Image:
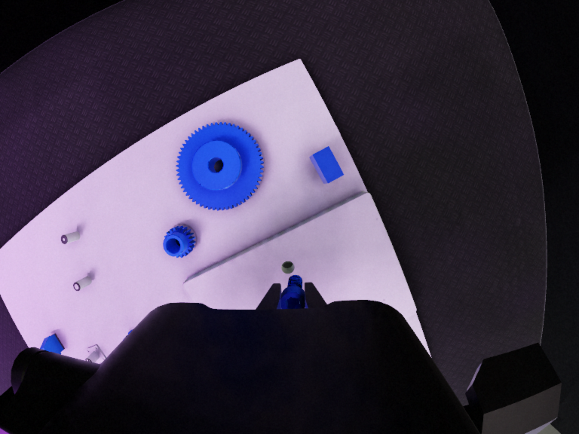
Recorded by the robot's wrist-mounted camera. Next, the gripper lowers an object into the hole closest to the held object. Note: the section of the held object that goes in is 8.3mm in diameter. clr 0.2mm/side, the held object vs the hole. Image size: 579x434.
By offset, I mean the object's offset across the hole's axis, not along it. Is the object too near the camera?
Yes
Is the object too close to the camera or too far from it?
Too close
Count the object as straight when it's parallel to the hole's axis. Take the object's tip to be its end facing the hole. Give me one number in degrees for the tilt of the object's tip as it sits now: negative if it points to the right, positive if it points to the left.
-8°
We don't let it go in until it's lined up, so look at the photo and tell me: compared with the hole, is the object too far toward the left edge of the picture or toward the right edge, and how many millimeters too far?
Toward the right edge, 3 mm
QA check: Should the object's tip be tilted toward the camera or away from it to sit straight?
The tip should be tilted 5° away from the camera.
